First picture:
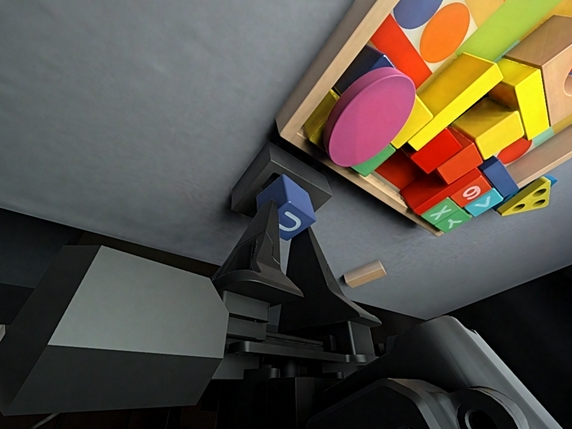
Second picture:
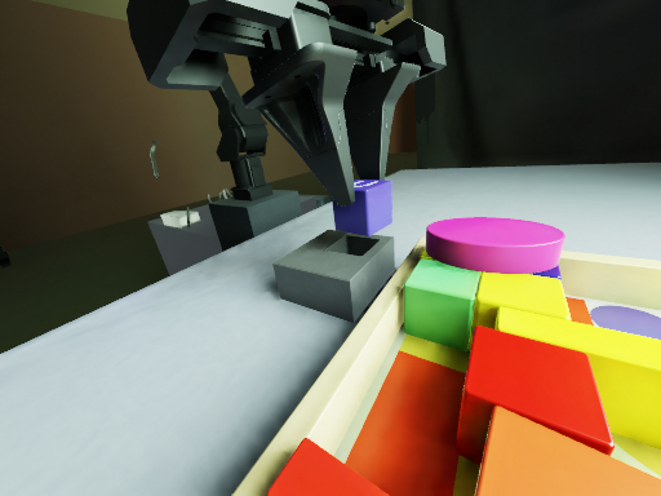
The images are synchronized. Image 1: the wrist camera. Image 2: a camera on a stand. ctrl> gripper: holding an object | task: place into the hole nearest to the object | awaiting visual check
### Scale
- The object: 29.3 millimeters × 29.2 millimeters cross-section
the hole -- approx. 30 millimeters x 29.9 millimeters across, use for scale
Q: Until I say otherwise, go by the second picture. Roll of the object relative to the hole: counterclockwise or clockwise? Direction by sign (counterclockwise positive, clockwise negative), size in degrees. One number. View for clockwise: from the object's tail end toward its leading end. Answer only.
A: -9
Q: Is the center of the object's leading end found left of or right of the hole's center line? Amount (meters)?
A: 0.009 m right
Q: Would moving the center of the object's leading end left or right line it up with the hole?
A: left
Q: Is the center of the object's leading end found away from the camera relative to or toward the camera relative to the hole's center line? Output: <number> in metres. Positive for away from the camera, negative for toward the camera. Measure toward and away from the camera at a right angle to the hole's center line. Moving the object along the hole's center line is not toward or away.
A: -0.001
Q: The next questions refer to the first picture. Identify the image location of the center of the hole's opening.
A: [278, 192]
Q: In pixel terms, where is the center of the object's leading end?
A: [282, 195]
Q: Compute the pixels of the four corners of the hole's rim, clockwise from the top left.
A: [273, 171], [303, 187], [281, 210], [253, 197]
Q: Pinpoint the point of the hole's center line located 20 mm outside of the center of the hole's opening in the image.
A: [280, 209]
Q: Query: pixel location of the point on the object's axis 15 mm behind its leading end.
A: [285, 208]
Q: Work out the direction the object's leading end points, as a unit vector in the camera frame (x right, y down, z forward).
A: [-0.14, -0.71, 0.69]
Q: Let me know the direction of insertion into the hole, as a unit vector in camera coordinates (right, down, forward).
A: [-0.13, -0.72, 0.69]
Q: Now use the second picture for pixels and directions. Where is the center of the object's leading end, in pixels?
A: [363, 226]
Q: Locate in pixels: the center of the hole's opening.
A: [352, 244]
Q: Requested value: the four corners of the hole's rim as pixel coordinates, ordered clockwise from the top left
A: [324, 250], [345, 235], [380, 239], [362, 256]
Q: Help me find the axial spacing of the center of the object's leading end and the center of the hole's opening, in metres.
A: 0.013
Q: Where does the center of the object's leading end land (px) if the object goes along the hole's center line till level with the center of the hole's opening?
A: [365, 244]
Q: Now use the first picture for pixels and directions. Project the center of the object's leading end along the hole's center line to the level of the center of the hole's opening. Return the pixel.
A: [280, 184]
